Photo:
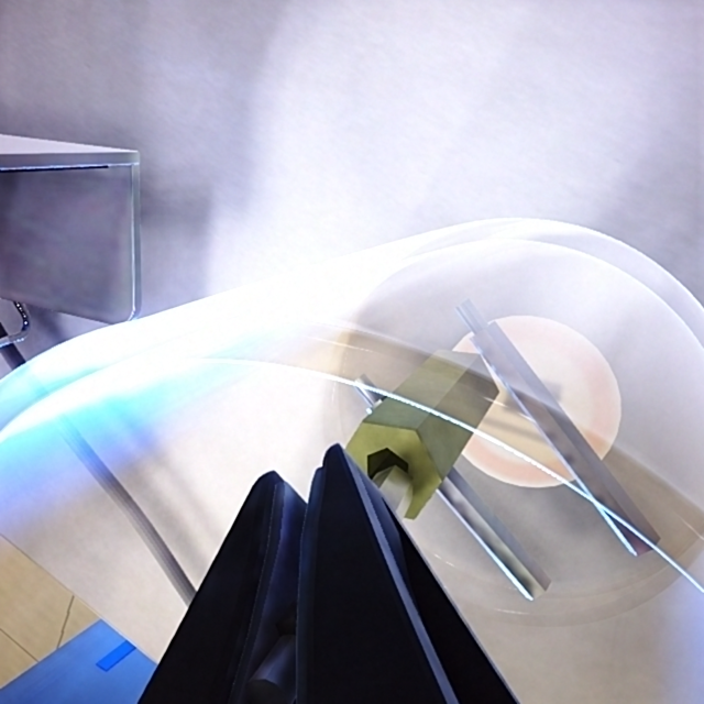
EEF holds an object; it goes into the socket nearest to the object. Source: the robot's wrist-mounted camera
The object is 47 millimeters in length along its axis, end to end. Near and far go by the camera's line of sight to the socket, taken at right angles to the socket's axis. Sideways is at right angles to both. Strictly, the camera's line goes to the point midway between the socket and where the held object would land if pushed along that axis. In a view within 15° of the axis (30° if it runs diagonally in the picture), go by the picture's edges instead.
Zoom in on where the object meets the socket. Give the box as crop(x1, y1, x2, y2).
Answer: crop(350, 420, 470, 540)
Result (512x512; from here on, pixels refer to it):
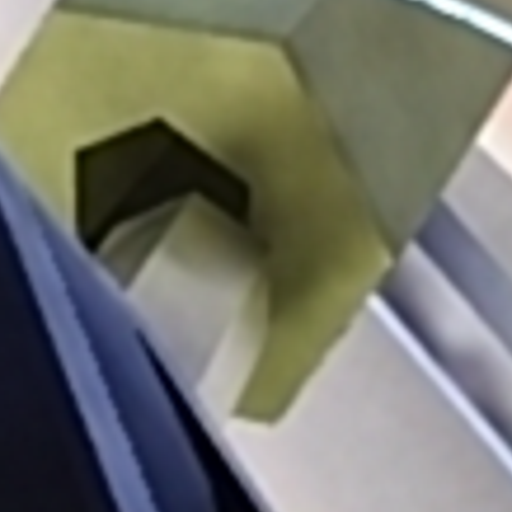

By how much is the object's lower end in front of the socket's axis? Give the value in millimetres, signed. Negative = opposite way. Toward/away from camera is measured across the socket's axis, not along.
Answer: -0.2

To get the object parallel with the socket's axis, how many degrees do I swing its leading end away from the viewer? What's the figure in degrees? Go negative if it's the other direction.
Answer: -15

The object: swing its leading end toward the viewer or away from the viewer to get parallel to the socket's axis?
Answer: toward

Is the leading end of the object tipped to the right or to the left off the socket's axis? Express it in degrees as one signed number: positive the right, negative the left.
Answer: -2
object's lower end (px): (191, 280)
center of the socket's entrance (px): (161, 218)
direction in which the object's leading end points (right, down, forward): [0.23, -0.09, 0.97]
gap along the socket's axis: 1.2 mm
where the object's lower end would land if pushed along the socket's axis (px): (204, 262)
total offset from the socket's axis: 1.9 mm
